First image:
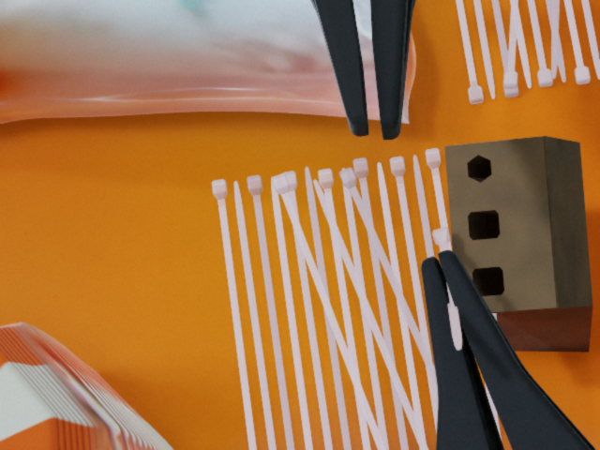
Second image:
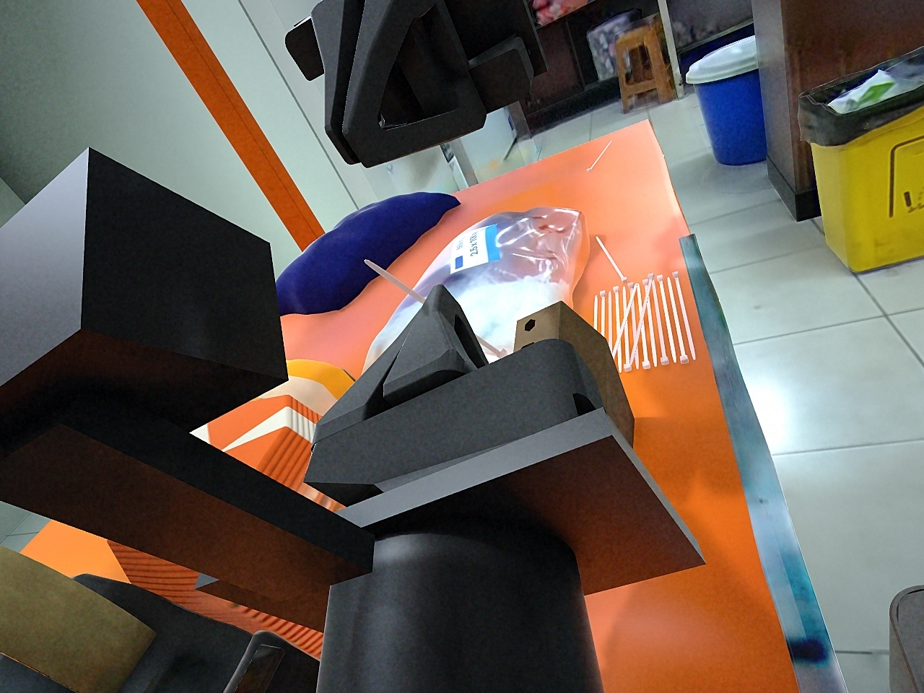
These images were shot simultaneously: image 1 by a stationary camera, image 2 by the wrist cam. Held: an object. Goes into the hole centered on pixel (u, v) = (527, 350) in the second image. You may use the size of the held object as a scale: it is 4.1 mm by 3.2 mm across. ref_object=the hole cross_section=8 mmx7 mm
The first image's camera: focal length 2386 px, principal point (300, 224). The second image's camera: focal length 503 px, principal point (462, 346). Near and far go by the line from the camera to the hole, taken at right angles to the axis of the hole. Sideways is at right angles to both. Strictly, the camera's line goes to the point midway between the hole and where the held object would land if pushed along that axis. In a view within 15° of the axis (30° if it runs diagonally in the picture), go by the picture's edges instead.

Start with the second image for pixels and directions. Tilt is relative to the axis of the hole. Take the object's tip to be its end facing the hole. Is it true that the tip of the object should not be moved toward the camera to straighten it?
No
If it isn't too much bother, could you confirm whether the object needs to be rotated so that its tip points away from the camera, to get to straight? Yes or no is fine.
No
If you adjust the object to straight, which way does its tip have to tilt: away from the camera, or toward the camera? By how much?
Toward the camera, 24.3 degrees
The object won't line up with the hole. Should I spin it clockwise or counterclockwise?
Spin it 9.9° clockwise.
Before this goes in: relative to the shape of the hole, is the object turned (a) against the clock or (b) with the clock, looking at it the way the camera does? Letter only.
a
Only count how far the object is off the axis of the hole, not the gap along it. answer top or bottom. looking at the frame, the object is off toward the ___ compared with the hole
bottom
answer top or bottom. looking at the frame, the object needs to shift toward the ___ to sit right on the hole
top
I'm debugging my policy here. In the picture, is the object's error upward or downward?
Downward
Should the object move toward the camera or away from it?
toward
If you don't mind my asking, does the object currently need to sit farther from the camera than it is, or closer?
closer
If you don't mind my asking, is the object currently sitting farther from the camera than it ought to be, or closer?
farther
